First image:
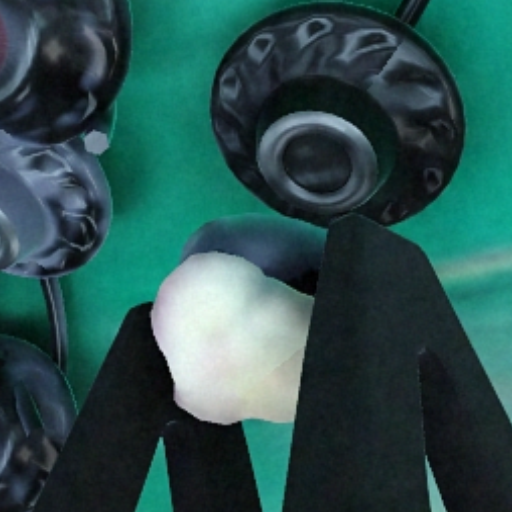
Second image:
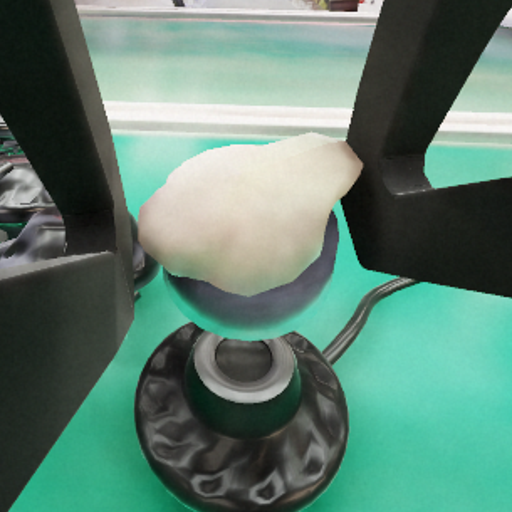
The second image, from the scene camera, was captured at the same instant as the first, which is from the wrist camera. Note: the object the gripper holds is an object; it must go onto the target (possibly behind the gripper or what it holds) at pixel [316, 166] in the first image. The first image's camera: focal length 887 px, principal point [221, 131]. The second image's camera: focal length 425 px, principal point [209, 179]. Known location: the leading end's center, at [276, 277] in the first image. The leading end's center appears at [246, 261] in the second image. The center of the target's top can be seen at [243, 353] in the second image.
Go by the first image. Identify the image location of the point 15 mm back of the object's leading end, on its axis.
[252, 382]
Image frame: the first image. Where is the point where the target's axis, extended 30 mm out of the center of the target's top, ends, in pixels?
[262, 302]
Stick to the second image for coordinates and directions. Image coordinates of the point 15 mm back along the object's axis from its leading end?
[249, 188]
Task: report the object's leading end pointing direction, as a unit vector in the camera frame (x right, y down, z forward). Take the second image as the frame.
[0.03, 0.74, 0.68]
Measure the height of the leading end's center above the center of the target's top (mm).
22.9 mm
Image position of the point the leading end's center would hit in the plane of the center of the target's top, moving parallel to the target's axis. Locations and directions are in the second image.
[238, 362]
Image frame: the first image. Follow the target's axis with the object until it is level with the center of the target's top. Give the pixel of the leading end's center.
[315, 178]
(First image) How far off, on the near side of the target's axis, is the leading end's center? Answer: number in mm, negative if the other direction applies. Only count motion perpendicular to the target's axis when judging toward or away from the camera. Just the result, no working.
-2.1
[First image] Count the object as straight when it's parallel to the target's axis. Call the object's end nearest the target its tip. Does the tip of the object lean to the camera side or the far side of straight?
It leans to the camera side, by 11.5°.
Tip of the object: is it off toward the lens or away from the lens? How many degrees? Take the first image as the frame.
Toward the lens, 11.5°
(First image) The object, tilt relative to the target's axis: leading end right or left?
Left
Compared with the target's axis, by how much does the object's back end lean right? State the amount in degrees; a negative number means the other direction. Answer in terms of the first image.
7.2
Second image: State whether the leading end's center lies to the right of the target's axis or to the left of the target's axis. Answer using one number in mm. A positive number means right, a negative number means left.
-0.9
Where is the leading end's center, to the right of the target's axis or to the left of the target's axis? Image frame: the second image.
Left
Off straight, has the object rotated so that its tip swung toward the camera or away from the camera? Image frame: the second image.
Away from the camera
